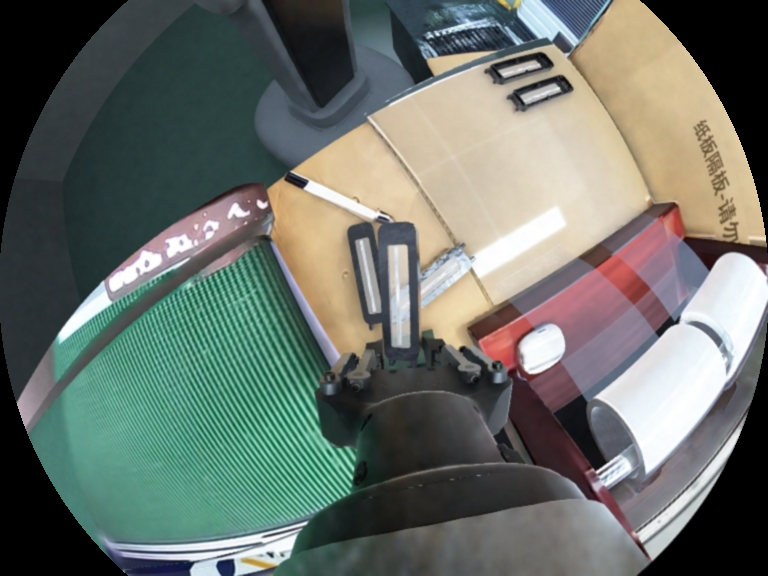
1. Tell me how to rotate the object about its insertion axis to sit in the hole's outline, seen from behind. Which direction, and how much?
Counterclockwise, 11 degrees
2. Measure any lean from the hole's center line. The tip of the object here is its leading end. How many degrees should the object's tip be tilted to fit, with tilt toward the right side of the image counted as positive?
14°
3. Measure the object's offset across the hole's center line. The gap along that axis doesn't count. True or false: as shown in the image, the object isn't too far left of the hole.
False
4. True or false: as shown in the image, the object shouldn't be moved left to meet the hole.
True
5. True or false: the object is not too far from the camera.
False
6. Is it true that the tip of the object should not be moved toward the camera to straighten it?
No
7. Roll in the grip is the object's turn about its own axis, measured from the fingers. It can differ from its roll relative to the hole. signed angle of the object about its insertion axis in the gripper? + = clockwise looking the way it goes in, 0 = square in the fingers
+18°
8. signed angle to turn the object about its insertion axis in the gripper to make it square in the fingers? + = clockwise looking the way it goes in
-18°
